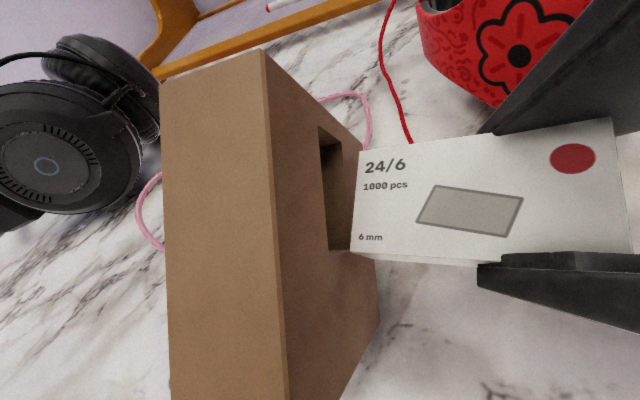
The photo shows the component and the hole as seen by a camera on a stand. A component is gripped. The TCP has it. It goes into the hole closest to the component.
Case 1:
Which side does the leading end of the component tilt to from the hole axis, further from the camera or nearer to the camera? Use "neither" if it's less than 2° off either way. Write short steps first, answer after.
If it were straight, the component would be seen about 77° from end-on
It's seen about 66° from end-on
Its rear end leans 77 - 66 = 11° nearer to the camera, so its leading end points further from the camera
Answer: Further
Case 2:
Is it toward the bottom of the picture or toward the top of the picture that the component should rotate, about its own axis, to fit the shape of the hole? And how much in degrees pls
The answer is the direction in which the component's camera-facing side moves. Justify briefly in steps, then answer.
Across its leading end, its midline runs from (360, 255) to (369, 161)
Matched to the hole, that would run from (366, 255) to (364, 157)
So it's rolled about 15° toward the top of the picture
Answer: 15° down
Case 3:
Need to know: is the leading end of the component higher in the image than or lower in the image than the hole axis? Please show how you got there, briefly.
Leading end at (365, 206), hole at (336, 192)
Gap along the axis ≈ 5.7 mm
Pushed straight in, it lands at (347, 208)
Its miss has a component of 16.4 px toward the bottom of the picture
Scale that way ≈ 3.32 px/mm
Offset = 16.4 / 3.32 = 4.9 mm
Answer: Lower
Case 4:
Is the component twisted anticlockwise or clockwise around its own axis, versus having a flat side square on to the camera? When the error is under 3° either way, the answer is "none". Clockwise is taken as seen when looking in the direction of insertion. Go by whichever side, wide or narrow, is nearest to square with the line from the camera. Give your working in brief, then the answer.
Across its leading end, its midline runs from (360, 255) to (369, 161)
Square to the camera, that would run from (366, 255) to (363, 157)
So it's rolled about 16° clockwise
Answer: Clockwise
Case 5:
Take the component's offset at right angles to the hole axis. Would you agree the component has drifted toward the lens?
No
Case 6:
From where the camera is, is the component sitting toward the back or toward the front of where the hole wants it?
back
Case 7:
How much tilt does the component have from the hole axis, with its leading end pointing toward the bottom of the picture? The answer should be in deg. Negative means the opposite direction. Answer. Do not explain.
-4
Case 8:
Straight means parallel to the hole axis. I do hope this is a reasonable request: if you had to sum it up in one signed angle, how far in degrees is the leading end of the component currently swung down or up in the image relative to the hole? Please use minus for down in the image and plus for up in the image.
+4°
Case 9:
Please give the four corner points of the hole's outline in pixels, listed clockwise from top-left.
(317, 124), (341, 142), (351, 249), (329, 258)
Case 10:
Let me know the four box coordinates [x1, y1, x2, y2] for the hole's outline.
[317, 124, 351, 258]
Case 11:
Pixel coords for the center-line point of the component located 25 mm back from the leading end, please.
(453, 203)
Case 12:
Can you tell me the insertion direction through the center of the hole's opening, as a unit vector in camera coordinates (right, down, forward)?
[-0.92, 0.11, 0.37]
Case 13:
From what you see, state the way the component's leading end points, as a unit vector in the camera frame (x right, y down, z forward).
[-0.84, 0.04, 0.54]
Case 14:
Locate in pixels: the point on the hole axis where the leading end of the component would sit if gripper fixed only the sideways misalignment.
(355, 190)
